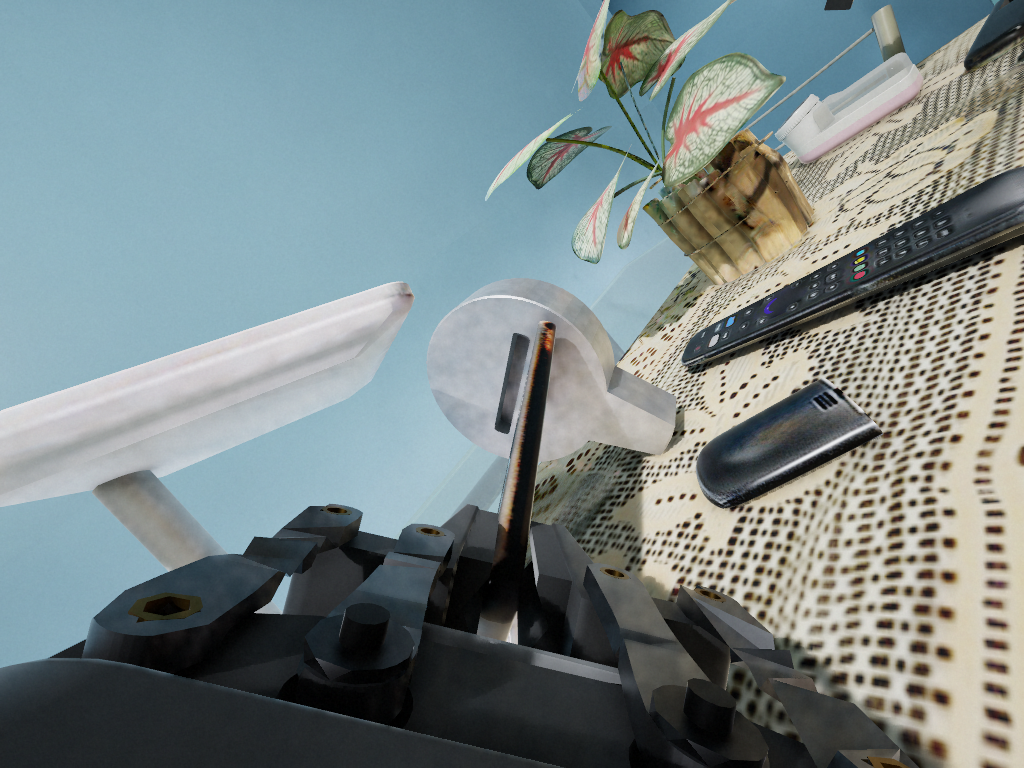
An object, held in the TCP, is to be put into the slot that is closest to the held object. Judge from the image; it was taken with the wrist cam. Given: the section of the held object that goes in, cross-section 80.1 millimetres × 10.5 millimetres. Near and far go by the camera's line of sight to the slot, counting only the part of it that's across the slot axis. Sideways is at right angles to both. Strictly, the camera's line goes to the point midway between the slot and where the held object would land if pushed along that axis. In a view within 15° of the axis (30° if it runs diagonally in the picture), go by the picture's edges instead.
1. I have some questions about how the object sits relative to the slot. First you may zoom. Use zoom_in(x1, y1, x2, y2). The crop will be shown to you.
zoom_in(110, 178, 700, 768)
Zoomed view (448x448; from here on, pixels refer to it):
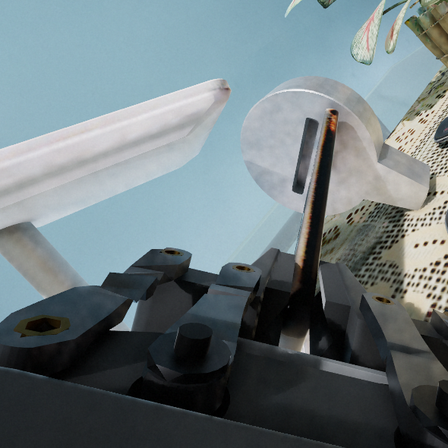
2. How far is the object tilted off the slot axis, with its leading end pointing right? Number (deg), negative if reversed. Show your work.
Leading end at (323, 146)
50 mm back along its center line: (316, 186)
If it were straight, that would be at (303, 179)
The difference has a component of 14.7 px right
At about 1.41 px/mm, that's 14.7 / 1.41 = 10.4 mm
Its rear end leans asin(10.4 / 50) = 12° that way, so its leading end points left
=> -12
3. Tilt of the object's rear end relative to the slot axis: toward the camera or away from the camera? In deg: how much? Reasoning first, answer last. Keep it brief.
Leading end at (323, 146)
50 mm back along its center line: (316, 186)
If it were straight, that would be at (303, 179)
The difference has a component of 0.3 px away from the camera
At about 1.1 px/mm, that's 0.3 / 1.1 = 0.3 mm
Its rear end leans asin(0.3 / 50) = 0° that way
=> 0 degrees
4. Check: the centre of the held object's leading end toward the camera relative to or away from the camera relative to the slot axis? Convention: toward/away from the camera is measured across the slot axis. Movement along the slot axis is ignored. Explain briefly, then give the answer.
Leading end at (323, 146), slot at (304, 158)
Gap along the axis ≈ 5.1 mm
Pushed straight in, it lands at (325, 143)
Its miss has a component of 24.1 px toward the camera
Scale that way ≈ 0.96 px/mm
Offset = 24.1 / 0.96 = 25.1 mm
=> Toward
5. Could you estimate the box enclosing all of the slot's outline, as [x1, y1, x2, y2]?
[292, 117, 318, 194]
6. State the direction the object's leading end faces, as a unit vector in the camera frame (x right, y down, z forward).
[0.15, -0.59, 0.79]
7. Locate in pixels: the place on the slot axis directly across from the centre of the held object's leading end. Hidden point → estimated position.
(302, 161)
